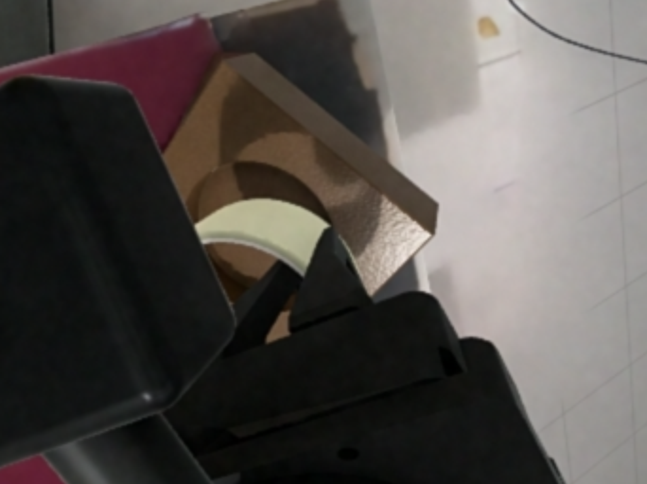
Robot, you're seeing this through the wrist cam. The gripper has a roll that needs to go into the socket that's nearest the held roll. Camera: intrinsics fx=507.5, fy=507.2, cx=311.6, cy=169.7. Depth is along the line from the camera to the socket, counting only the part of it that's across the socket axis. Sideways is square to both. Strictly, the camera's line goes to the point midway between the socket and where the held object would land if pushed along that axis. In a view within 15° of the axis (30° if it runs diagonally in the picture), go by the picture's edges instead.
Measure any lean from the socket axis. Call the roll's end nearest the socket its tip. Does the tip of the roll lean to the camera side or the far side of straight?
It leans to the far side, by 9°.
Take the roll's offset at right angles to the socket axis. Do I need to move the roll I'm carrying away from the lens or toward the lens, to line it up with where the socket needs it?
I need to move it away from the lens.
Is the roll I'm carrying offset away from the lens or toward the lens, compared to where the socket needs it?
It's offset toward the lens.
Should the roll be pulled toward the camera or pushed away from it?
pushed
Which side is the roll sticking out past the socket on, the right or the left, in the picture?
right
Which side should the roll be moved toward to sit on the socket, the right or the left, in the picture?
left
